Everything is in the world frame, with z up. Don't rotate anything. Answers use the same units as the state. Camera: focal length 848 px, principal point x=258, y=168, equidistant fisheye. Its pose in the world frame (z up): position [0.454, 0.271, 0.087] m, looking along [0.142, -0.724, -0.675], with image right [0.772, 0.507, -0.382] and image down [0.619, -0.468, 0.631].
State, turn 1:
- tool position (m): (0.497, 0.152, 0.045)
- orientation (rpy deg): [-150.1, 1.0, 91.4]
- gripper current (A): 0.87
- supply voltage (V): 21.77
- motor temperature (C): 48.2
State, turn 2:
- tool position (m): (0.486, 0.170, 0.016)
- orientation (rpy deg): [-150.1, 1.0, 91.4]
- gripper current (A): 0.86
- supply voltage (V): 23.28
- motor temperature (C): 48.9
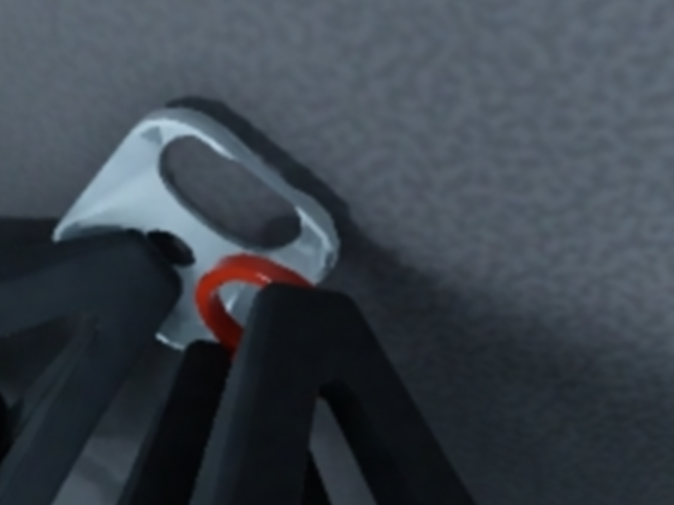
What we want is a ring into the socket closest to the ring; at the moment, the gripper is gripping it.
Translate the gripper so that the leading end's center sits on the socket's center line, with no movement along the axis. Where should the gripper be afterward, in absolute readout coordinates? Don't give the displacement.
(0.468, 0.159, 0.016)

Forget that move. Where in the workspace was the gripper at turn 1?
(0.497, 0.152, 0.045)

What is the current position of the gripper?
(0.486, 0.170, 0.016)
